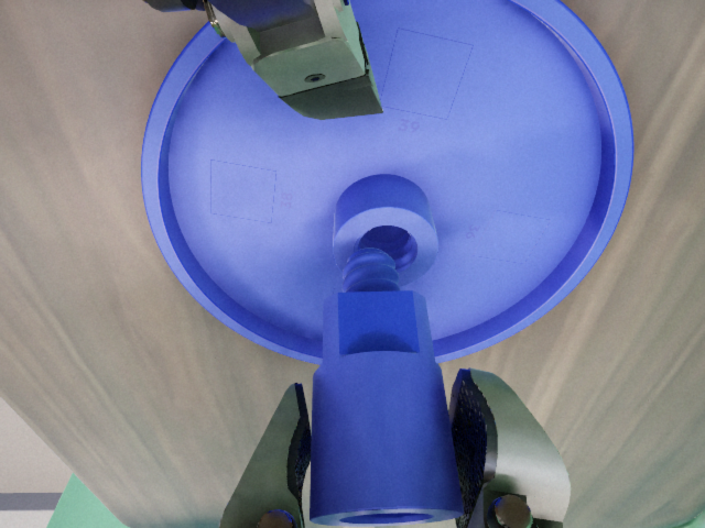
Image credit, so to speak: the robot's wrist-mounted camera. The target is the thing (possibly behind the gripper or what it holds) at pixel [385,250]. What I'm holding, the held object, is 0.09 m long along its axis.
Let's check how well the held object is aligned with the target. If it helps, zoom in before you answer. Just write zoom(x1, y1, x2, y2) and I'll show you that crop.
zoom(220, 170, 520, 470)
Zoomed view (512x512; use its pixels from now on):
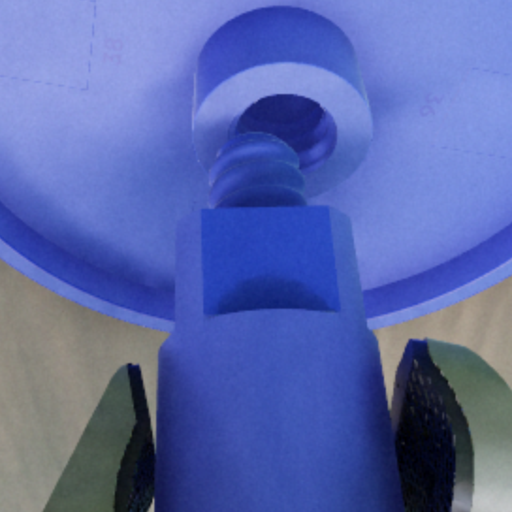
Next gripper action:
Swing the held object's back end 14° to the near side, pivoting on its leading end. Move the held object 7.0 mm right. Then slide it straight in.
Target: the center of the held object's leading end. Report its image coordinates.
[254, 153]
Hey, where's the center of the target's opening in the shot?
[282, 137]
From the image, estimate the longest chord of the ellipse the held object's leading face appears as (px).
75
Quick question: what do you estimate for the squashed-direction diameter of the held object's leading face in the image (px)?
44
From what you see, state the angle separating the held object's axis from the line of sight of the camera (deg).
54
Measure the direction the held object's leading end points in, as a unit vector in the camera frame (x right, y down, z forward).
[-0.03, -0.81, 0.58]
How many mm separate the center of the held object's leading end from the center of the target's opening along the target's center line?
5.4 mm
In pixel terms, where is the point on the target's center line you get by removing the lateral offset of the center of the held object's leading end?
[284, 151]
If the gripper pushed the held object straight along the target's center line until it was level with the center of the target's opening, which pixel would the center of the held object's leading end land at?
[253, 138]
